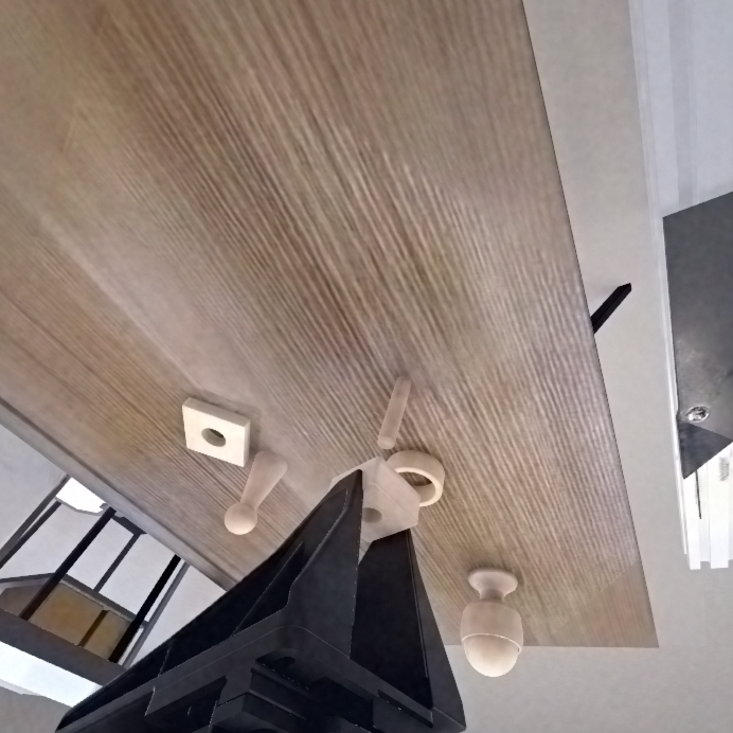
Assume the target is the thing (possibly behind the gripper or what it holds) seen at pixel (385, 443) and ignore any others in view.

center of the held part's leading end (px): (376, 487)
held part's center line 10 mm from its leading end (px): (372, 505)
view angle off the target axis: 47 deg
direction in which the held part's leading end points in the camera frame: [0.13, -0.65, 0.75]
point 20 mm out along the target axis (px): (376, 474)
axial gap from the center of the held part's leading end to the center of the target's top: 25.2 mm
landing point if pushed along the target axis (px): (388, 447)

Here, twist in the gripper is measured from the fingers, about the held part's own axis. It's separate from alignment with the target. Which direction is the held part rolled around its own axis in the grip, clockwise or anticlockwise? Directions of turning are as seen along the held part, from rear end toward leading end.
anticlockwise

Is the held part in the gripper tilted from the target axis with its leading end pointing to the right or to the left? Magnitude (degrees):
3 deg left

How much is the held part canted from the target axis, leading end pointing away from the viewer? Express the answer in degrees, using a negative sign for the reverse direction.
3

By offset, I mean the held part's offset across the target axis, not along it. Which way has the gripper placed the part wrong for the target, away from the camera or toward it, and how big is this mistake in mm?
Away from the camera, 2.3 mm.
